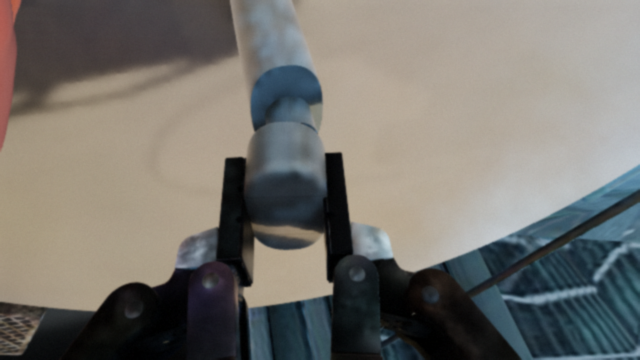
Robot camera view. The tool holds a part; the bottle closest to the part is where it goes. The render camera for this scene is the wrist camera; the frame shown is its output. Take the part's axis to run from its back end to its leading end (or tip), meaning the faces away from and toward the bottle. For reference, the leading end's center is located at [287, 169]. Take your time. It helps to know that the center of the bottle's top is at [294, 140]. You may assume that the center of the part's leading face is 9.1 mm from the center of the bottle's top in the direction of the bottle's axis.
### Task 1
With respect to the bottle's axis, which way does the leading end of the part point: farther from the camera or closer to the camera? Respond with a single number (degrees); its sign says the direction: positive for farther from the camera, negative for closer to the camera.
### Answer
4
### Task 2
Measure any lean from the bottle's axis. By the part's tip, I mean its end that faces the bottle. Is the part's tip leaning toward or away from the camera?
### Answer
It's leaning away from the camera.
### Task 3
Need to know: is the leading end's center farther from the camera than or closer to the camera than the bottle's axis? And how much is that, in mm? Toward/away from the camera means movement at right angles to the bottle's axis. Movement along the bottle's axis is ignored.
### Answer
4 mm farther
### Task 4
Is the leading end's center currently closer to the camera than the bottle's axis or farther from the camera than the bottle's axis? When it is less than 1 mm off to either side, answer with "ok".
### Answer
farther
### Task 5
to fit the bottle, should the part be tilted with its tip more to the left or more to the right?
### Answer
left
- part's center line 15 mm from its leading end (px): [287, 202]
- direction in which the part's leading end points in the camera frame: [-0.05, -0.76, 0.64]
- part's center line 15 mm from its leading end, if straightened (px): [295, 203]
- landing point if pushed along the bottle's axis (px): [283, 150]
